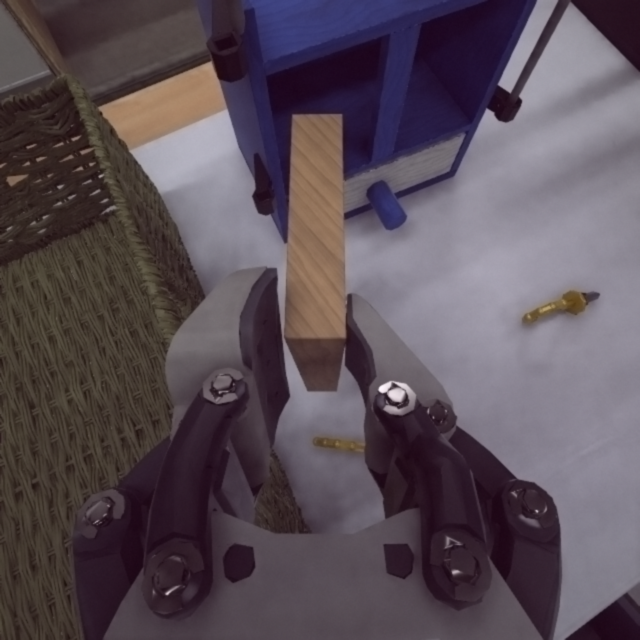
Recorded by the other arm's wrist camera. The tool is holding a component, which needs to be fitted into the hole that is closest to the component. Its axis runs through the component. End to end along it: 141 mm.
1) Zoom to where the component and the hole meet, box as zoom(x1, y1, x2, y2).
zoom(190, 0, 300, 110)
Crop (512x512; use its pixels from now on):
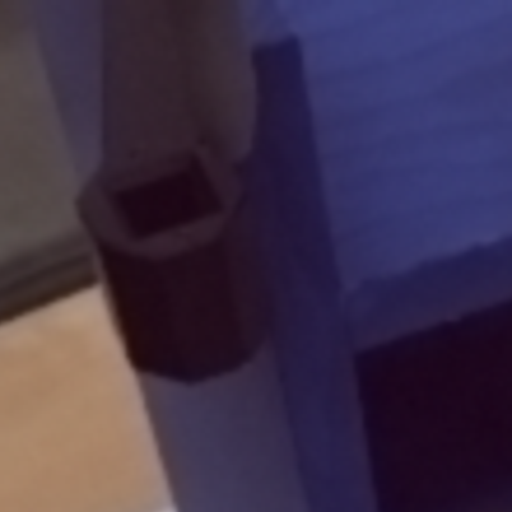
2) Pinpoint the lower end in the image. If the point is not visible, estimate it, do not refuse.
(231, 153)
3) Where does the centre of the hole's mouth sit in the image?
(162, 194)
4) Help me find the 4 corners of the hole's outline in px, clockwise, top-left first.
(106, 179), (189, 153), (218, 209), (133, 236)
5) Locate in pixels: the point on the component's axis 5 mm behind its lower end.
(218, 84)
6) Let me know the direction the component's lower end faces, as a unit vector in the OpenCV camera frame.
[0.02, 0.44, 0.90]
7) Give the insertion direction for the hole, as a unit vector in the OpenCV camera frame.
[0.02, 0.32, 0.95]
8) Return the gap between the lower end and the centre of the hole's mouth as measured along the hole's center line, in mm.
2.4 mm
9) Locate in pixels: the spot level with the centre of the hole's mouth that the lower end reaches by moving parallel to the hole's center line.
(237, 183)
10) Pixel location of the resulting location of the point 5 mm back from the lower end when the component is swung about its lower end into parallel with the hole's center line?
(217, 89)
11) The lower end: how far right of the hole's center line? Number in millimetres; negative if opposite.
6.5
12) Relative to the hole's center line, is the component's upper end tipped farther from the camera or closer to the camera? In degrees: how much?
Farther, 7°
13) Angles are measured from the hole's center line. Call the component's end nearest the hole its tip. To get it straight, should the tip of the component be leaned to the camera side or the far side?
Lean it 7° to the far side.
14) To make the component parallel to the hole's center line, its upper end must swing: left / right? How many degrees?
Left, 2°
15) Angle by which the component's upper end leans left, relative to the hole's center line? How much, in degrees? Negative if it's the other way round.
-2
